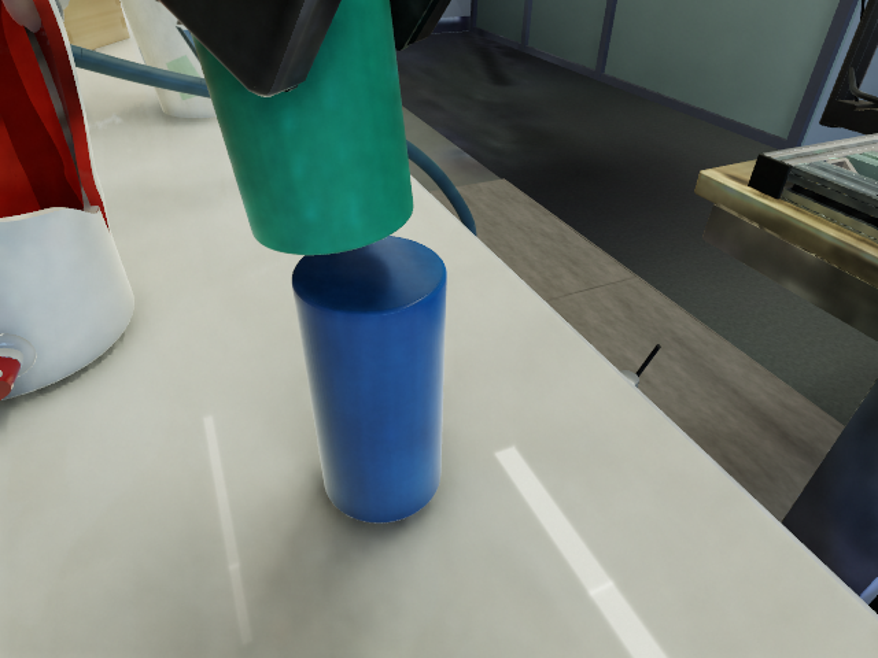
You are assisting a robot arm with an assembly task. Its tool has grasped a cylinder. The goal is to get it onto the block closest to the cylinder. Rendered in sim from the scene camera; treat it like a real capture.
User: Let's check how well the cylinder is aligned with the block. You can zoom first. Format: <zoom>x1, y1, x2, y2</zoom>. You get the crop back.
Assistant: <zoom>190, 30, 550, 390</zoom>
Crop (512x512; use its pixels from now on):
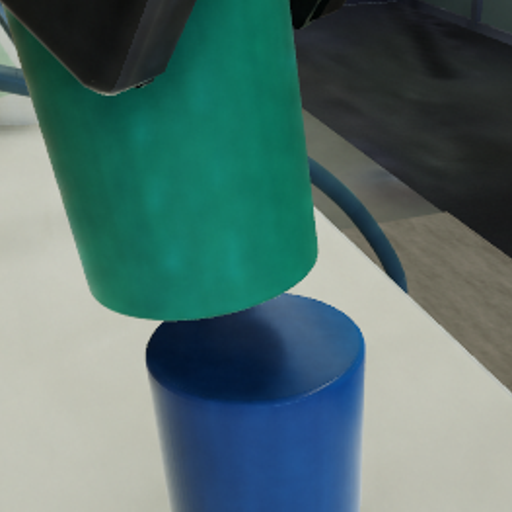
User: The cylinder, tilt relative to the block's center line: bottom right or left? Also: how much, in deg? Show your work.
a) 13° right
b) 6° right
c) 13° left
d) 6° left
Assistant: Bottom at [205, 267]
20 mm back along its center line: [172, 107]
If it were straight, that would be at [189, 107]
The difference has a component of 17.3 px left
At about 8.82 px/mm, that's 17.3 / 8.82 = 2.0 mm
Its rear end leans asin(2.0 / 20) = 6° that way, so its bottom points right
Answer: b
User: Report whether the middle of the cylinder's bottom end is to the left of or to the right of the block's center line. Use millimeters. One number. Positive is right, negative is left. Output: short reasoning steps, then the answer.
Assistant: Bottom at [205, 267], block at [256, 340]
Gap along the axis ≈ 9.8 mm
Pushed straight on, it lands at [212, 332]
Its miss has a component of 43.0 px left
Scale that way ≈ 7.41 px/mm
Offset = 43.0 / 7.41 = 5.8 mm
Answer: -5.8
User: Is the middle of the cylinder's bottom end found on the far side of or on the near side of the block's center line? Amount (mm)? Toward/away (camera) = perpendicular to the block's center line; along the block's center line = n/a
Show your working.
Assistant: Bottom at [205, 267], block at [256, 340]
Gap along the axis ≈ 9.8 mm
Pushed straight on, it lands at [212, 332]
Its miss has a component of 10.9 px to the far side
Scale that way ≈ 3.75 px/mm
Offset = 10.9 / 3.75 = 2.9 mm
Answer: far side, 2.9 mm
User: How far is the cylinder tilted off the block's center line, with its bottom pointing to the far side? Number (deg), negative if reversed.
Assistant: -1
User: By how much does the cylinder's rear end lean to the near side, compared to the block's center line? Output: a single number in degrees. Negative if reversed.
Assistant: -1
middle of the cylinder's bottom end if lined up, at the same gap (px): [251, 274]
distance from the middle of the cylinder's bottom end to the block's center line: 6.5 mm
